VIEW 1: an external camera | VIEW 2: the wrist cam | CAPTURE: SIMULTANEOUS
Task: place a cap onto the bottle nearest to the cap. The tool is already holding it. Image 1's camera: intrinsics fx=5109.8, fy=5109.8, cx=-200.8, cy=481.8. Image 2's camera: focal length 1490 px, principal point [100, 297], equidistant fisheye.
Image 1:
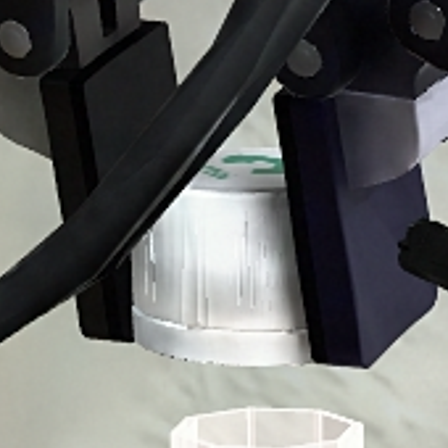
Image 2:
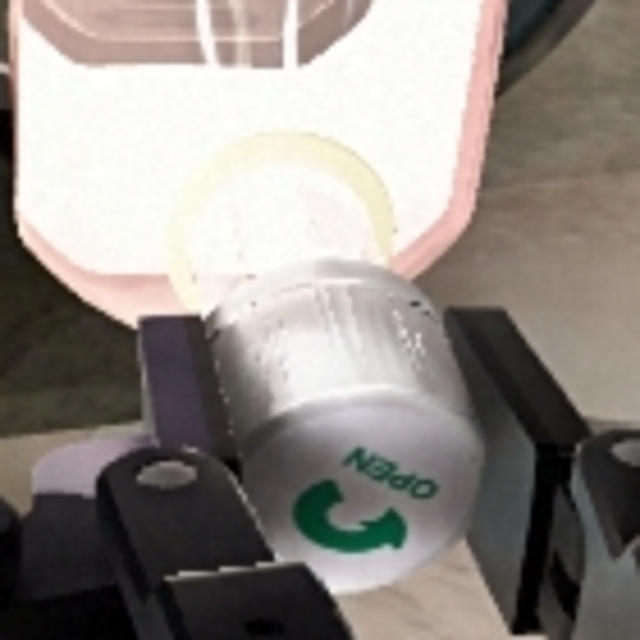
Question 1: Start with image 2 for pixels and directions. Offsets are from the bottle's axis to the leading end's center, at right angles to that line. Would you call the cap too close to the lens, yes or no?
Yes
